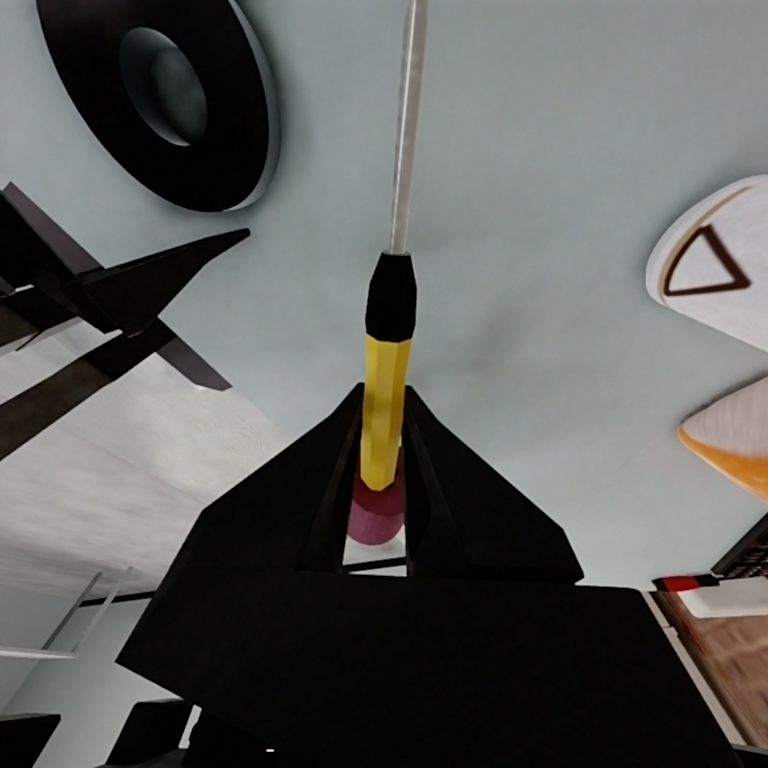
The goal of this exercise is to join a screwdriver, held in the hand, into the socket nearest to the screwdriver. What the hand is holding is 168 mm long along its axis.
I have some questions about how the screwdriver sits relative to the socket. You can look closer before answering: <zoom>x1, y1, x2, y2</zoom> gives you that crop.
<zoom>320, 370, 480, 530</zoom>
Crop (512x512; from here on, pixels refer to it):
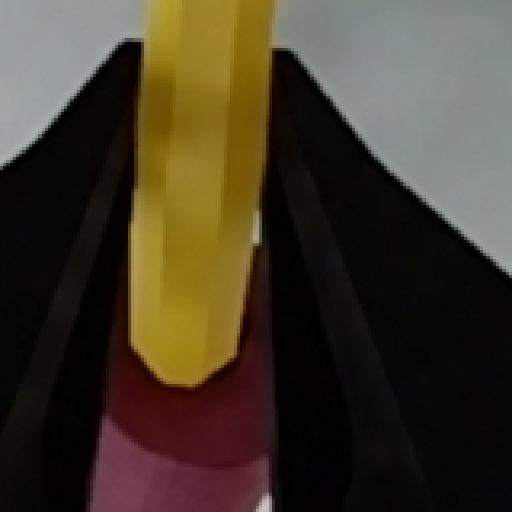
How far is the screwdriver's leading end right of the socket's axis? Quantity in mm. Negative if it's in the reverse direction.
-2.0
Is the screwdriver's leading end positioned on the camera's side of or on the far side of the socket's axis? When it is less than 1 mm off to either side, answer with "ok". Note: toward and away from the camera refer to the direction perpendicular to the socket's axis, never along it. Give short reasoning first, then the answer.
Leading end at (183, 355), socket at (203, 330)
Gap along the axis ≈ 1.8 mm
Pushed straight in, it lands at (181, 360)
Its miss has a component of 36.7 px towards the camera
Scale that way ≈ 4.8 px/mm
Offset = 36.7 / 4.8 = 7.6 mm
Final answer: Camera's side
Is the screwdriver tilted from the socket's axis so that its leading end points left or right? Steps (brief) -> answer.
Leading end at (183, 355)
50 mm back along its center line: (198, 167)
If it were straight, that would be at (245, 175)
The difference has a component of 46.9 px left
At about 6.95 px/mm, that's 46.9 / 6.95 = 6.7 mm
Its back end leans asin(6.7 / 50) = 8° that way, so its leading end points right
Final answer: Right
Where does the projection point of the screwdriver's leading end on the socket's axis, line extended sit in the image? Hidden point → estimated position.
(205, 325)
